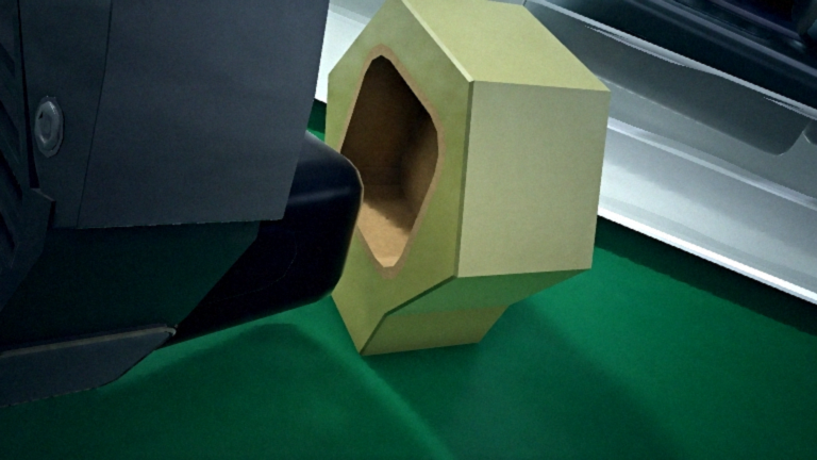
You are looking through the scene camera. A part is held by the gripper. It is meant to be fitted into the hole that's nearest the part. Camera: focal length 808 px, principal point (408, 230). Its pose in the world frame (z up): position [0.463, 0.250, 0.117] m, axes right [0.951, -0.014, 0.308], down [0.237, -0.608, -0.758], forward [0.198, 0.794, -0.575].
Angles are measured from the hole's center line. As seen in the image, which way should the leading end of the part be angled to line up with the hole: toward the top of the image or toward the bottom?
bottom

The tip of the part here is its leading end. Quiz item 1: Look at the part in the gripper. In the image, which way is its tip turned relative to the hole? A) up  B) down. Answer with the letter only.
A

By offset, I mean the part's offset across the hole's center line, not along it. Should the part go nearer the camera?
Yes
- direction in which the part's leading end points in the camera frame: [0.68, -0.16, 0.71]
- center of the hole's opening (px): (382, 161)
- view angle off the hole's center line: 62°
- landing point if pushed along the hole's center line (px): (372, 203)

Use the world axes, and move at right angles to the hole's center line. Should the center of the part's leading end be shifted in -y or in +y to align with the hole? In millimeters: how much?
+y, 1.7 mm

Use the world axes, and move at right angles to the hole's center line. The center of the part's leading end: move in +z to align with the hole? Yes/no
yes
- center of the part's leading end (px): (313, 203)

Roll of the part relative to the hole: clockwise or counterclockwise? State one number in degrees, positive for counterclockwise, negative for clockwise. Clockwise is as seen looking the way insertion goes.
9

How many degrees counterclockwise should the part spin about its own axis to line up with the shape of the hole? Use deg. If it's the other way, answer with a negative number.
-9

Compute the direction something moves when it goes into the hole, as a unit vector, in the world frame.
[0.92, 0.40, 0.00]
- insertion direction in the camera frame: [0.87, -0.03, 0.50]

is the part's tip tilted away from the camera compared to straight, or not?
yes

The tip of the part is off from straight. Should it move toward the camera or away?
toward
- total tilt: 18°
